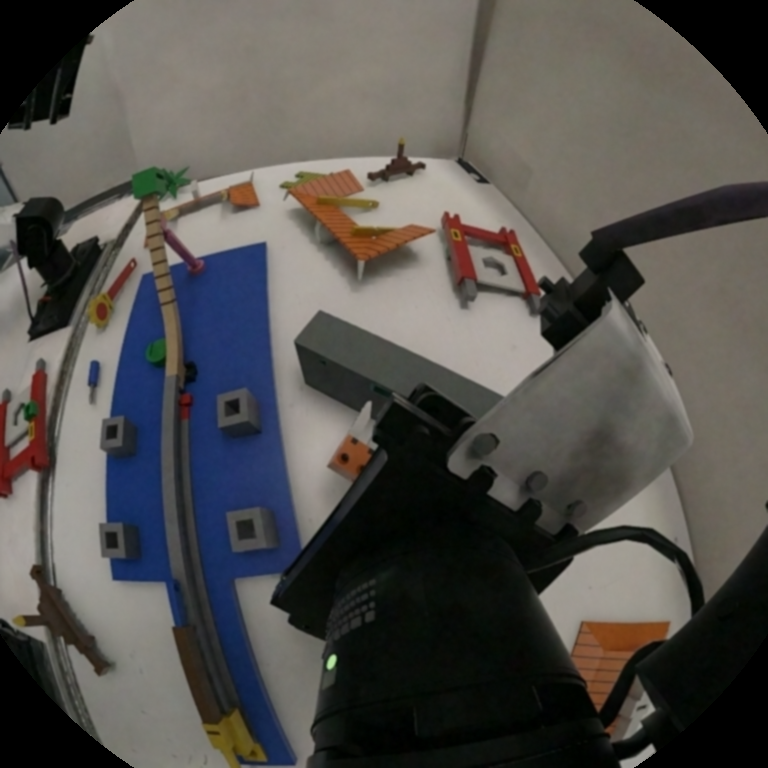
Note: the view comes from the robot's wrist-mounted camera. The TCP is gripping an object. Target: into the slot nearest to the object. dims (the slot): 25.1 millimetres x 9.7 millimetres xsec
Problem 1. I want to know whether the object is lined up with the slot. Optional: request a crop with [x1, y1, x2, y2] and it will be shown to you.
[260, 350, 410, 500]
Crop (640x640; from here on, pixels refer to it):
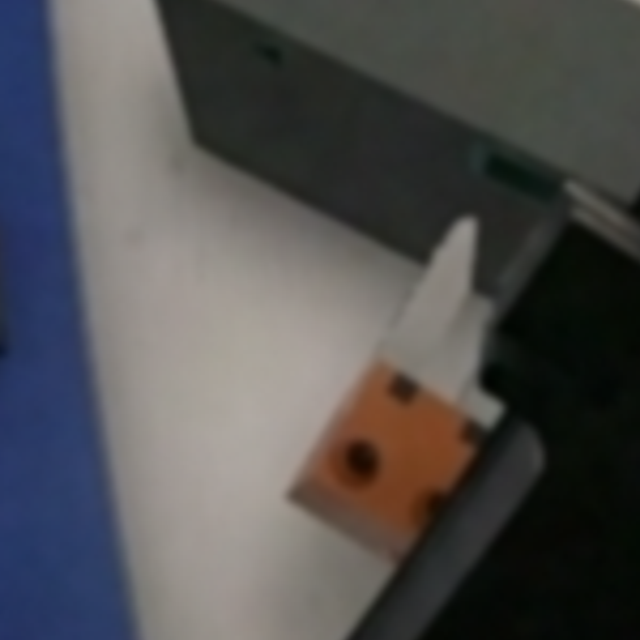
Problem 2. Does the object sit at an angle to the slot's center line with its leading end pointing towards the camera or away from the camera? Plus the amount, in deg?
6° away
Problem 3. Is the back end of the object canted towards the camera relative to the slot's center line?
Yes
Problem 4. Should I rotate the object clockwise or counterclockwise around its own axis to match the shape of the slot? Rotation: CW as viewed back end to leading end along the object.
Counterclockwise
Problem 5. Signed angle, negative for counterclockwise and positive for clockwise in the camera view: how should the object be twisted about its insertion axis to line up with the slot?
-16°
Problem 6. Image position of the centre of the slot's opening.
(549, 193)
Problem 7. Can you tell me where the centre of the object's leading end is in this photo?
(513, 255)
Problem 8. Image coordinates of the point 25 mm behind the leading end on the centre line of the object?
(441, 381)
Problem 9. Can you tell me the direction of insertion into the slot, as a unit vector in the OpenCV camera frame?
[0.45, -0.76, 0.46]
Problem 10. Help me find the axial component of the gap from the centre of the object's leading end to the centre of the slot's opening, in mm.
12
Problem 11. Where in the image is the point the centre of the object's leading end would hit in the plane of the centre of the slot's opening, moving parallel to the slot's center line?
(548, 194)
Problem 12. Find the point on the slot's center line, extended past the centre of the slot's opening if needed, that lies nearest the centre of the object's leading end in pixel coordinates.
(514, 254)
